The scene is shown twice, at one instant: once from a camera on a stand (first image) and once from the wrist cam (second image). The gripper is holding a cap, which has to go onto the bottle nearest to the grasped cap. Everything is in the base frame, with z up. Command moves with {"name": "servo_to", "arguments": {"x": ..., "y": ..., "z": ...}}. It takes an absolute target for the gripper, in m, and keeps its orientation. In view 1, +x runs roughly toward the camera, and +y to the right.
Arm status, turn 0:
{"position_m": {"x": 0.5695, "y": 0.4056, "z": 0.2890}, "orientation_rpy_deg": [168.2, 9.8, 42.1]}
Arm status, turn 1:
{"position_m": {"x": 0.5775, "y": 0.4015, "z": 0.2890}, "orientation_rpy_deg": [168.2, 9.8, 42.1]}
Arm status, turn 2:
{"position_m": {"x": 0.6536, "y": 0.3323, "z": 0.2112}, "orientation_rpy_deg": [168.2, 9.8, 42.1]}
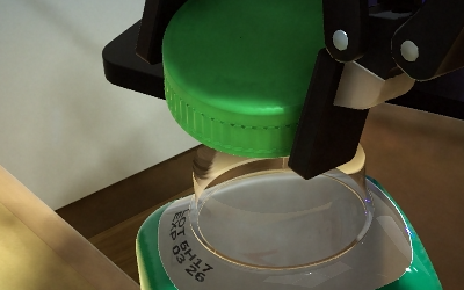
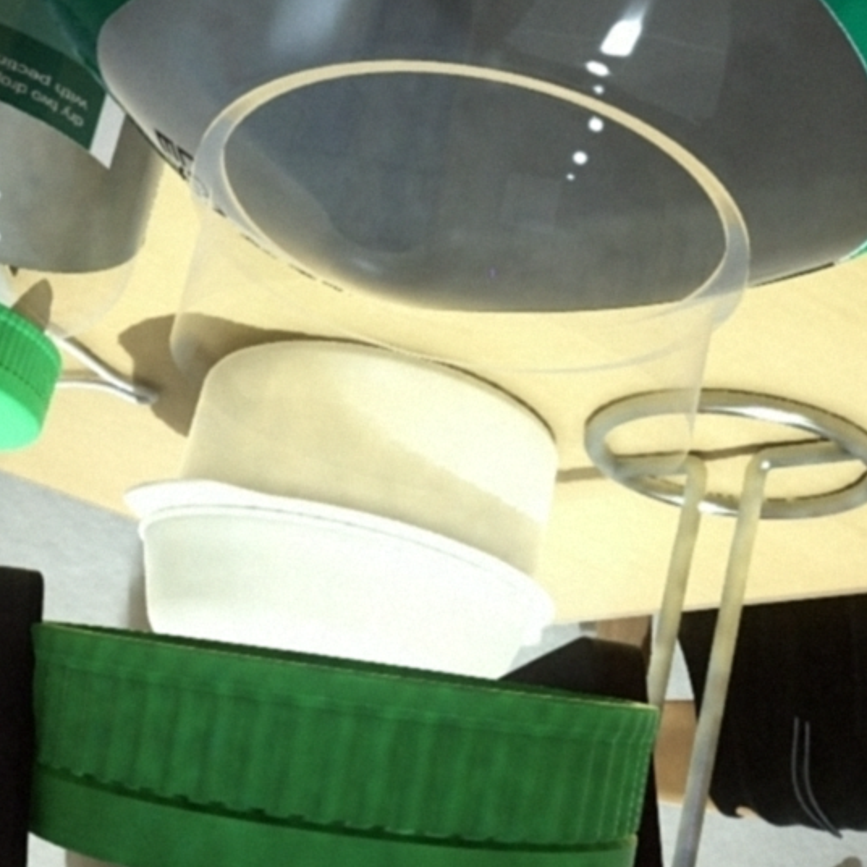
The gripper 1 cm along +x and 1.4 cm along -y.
{"name": "servo_to", "arguments": {"x": 0.6636, "y": 0.3183, "z": 0.2112}}
